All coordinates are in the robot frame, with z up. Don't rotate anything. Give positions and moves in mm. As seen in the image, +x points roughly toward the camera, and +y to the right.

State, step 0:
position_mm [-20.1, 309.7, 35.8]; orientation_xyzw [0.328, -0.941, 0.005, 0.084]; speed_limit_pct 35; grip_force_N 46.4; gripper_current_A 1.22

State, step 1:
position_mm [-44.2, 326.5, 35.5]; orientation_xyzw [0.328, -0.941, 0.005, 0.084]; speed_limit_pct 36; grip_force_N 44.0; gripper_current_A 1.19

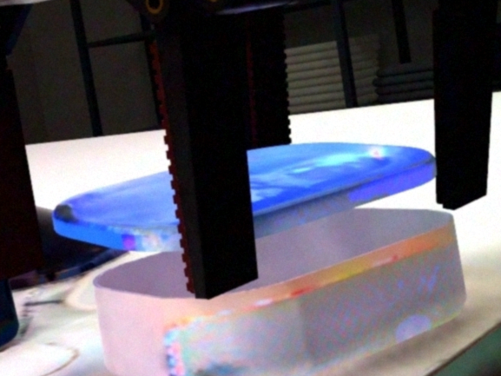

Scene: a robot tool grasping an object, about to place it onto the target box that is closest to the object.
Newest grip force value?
44.0 N

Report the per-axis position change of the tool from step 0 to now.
[-24.1, 16.8, -0.3]

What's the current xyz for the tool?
[-44.2, 326.5, 35.5]
